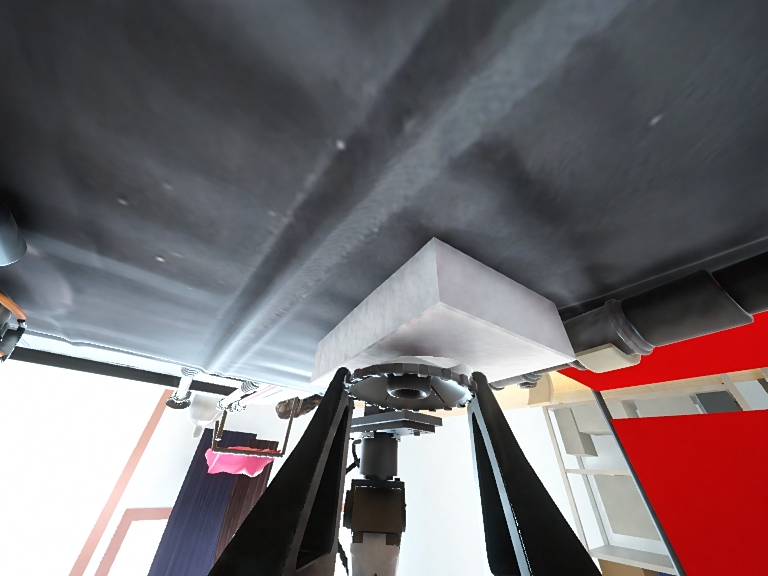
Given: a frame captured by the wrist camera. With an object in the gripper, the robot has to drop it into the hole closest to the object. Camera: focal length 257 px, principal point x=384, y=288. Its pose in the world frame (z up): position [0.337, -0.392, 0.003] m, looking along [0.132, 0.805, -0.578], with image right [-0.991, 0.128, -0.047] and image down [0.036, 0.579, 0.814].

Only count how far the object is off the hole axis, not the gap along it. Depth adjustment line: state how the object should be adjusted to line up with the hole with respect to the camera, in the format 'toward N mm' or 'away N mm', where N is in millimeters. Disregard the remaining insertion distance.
away 21.3 mm
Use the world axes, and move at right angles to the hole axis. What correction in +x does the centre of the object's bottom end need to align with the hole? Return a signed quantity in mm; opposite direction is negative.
-6.4
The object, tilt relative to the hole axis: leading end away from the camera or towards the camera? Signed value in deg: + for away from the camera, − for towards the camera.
2.3
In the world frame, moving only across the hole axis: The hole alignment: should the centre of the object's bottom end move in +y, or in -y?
+y
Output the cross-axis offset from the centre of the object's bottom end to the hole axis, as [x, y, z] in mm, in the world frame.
[-6.4, 21.4, 0.0]
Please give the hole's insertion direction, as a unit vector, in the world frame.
[0.00, 0.00, -1.00]
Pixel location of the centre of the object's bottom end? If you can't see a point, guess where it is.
x=409, y=360
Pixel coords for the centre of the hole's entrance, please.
x=424, y=373
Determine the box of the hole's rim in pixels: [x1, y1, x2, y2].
[377, 356, 473, 385]
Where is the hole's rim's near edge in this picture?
x=424, y=356
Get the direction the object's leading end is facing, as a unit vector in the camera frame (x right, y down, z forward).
[0.07, -0.79, 0.61]
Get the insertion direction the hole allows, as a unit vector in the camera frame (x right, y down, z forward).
[0.05, -0.81, 0.58]
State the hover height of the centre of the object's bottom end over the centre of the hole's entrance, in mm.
1.2 mm
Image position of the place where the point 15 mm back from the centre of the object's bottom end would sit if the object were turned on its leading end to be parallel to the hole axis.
x=409, y=397
